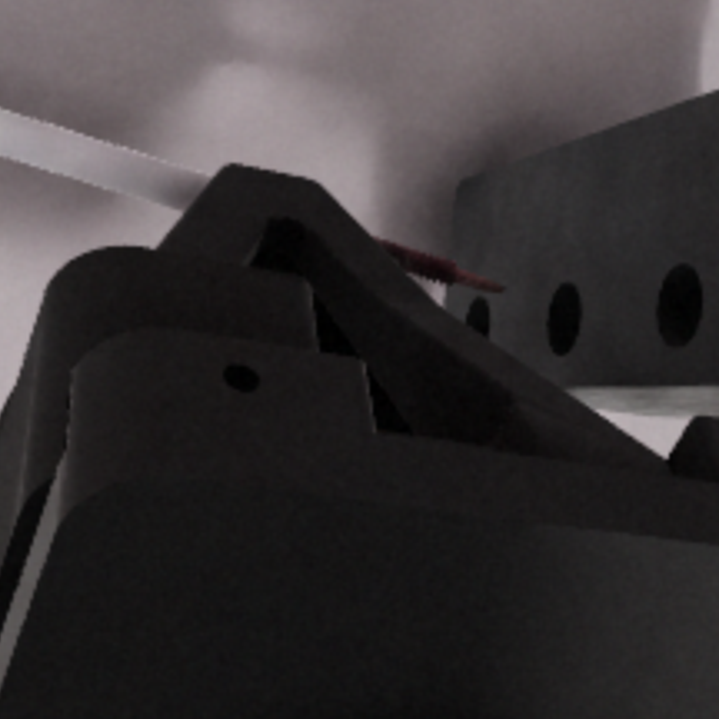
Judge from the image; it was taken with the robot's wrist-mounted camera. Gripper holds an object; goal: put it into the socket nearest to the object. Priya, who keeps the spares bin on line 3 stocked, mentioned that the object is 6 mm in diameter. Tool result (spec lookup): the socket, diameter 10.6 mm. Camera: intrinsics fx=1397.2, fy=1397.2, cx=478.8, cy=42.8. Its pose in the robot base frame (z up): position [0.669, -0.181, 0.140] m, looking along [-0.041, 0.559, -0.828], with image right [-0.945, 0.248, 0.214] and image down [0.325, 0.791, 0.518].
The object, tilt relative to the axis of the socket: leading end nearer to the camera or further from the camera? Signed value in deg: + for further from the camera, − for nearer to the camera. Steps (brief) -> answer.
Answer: If it were straight, the object would be seen about 66° from end-on
It's seen about 76° from end-on
Its back end leans 76 - 66 = 10° further from the camera, so its leading end points nearer to the camera
So: -10

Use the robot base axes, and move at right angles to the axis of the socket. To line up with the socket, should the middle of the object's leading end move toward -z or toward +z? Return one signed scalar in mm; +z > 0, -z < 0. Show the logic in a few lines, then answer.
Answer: Move toward the bottom of the picture ≈ 2.7 mm, along [0.46, 0.64, 0.62]
Move further from the camera ≈ -5.7 mm, along [0.36, 0.50, -0.78]
z: 2.7 × 0.62 + -5.7 × -0.78 = 6.1 mm
So: 6.1

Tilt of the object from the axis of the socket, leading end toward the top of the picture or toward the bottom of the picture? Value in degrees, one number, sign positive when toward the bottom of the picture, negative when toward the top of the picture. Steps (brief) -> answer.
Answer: Leading end at (505, 290)
50 mm back along its center line: (169, 185)
If it were straight, that would be at (161, 238)
The difference has a component of 56.1 px toward the top of the picture
At about 7.51 px/mm, that's 56.1 / 7.51 = 7.5 mm
Its back end leans asin(7.5 / 50) = 9° that way, so its leading end points toward the bottom of the picture
So: 9

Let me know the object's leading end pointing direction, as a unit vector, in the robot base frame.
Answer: [-0.78, 0.59, 0.22]

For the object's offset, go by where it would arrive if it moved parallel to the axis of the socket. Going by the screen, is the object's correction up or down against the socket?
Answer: The correction is down on the screen.

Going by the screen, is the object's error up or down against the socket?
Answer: The error is up on the screen.

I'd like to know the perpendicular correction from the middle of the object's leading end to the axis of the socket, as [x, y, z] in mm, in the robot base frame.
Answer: [-0.8, -1.2, 6.1]

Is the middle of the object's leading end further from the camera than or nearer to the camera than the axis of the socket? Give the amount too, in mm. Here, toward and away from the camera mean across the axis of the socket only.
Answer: further, 5.7 mm

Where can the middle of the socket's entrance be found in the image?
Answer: (563, 318)

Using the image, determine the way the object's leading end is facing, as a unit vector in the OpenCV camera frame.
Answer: [0.93, 0.32, 0.18]

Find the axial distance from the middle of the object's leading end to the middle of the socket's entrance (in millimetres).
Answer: 7.1 mm

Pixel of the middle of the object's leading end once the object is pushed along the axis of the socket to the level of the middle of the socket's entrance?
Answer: (549, 297)

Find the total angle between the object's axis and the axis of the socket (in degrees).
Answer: 13°
